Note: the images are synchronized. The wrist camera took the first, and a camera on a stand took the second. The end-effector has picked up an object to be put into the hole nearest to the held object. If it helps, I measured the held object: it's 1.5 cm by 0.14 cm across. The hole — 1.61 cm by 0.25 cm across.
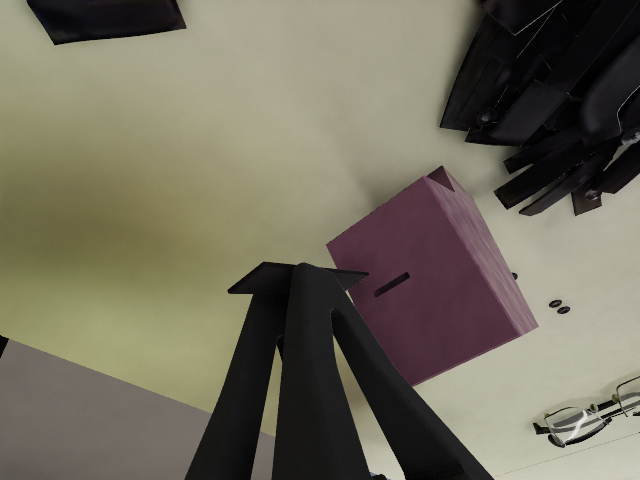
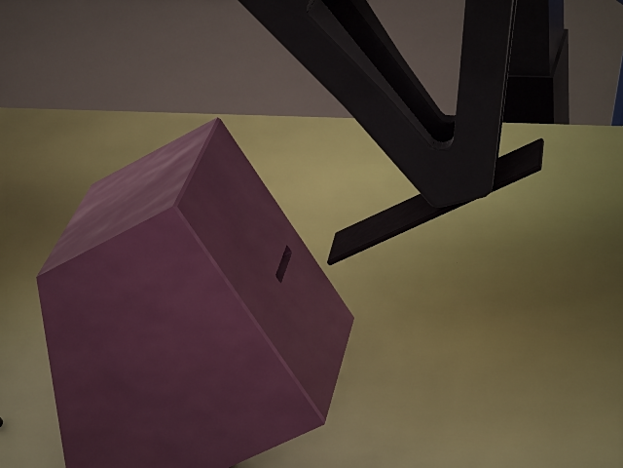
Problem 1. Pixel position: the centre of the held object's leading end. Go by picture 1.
(353, 283)
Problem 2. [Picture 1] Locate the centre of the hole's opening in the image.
(391, 284)
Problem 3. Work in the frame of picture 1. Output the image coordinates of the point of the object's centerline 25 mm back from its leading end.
(315, 281)
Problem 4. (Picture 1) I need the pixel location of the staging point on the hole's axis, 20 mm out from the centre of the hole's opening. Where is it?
(366, 284)
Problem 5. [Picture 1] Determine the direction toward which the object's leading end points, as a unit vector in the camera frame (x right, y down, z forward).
[0.55, 0.11, 0.83]
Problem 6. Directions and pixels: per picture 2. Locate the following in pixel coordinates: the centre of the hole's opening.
(283, 263)
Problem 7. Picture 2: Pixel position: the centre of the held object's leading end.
(331, 249)
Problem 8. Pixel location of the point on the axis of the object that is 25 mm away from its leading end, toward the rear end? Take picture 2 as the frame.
(420, 209)
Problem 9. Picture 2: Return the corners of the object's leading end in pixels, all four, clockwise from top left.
(334, 232), (337, 236), (328, 266), (326, 262)
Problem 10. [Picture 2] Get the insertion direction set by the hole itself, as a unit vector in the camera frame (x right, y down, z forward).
[-0.83, 0.41, 0.37]
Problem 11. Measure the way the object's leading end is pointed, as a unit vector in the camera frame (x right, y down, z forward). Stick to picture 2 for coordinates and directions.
[-0.85, 0.39, 0.36]
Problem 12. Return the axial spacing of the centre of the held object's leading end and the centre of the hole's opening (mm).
8.6
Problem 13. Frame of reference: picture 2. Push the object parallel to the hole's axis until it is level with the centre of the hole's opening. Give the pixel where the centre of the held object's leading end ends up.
(302, 263)
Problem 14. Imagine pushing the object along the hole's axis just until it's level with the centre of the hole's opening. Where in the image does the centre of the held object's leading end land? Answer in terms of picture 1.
(364, 283)
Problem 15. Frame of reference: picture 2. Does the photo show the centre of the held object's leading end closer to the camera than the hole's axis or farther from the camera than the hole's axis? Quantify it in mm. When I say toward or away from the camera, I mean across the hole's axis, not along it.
10.9 mm farther
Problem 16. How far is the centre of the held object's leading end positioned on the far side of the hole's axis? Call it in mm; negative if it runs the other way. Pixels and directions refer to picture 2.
10.9
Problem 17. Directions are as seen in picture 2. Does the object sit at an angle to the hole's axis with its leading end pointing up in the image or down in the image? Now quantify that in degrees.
1° up
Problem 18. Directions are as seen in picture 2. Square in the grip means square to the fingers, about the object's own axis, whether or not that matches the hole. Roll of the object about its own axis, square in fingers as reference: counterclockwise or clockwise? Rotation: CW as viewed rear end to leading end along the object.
Counterclockwise
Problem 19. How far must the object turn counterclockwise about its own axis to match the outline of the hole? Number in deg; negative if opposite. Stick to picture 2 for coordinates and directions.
-2
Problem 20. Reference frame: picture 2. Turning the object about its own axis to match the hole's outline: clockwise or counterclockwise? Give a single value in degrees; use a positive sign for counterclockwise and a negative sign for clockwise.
-2
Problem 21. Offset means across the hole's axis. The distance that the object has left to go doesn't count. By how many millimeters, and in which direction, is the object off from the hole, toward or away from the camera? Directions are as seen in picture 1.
11.1 mm away from the camera
